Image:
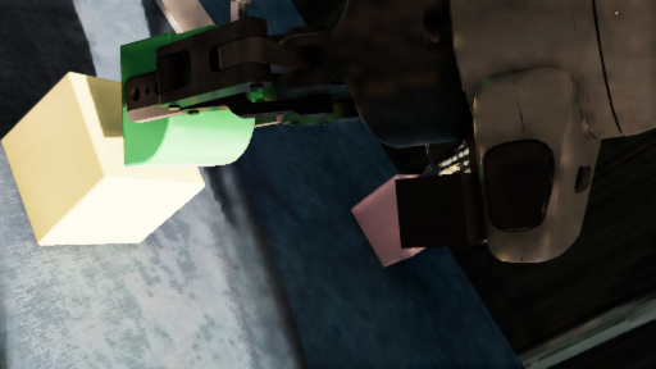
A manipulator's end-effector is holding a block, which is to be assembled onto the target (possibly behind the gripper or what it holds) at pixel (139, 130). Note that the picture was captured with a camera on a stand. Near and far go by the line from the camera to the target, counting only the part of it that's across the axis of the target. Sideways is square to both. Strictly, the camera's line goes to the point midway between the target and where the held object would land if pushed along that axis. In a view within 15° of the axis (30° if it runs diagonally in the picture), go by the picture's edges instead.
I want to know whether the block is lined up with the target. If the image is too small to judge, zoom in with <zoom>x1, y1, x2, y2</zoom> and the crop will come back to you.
<zoom>0, 0, 320, 320</zoom>
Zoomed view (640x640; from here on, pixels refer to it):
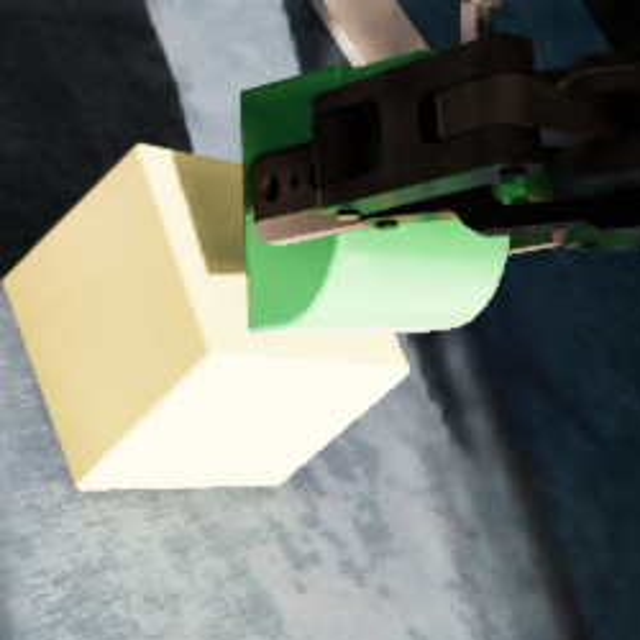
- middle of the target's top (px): (279, 261)
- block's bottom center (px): (335, 220)
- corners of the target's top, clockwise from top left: (129, 137), (330, 181), (413, 371), (215, 361)
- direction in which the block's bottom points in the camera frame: [-0.85, 0.07, 0.52]
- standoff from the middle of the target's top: 24.5 mm
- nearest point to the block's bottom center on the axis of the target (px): (332, 211)
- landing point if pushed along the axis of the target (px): (282, 269)
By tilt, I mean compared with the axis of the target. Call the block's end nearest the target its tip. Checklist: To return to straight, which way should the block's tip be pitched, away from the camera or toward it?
The tip should be pitched 17° toward the camera.
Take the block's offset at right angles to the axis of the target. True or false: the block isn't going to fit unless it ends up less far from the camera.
False
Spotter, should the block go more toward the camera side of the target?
No
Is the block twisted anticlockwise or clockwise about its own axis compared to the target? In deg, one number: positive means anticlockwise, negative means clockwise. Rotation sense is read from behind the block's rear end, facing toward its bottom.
+4
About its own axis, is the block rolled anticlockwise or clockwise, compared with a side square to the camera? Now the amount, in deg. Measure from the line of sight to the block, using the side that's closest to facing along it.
11 degrees clockwise
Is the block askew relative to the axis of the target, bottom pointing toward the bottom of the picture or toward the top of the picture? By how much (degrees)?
22 degrees up
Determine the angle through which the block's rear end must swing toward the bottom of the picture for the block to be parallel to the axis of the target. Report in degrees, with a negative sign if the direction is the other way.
-22
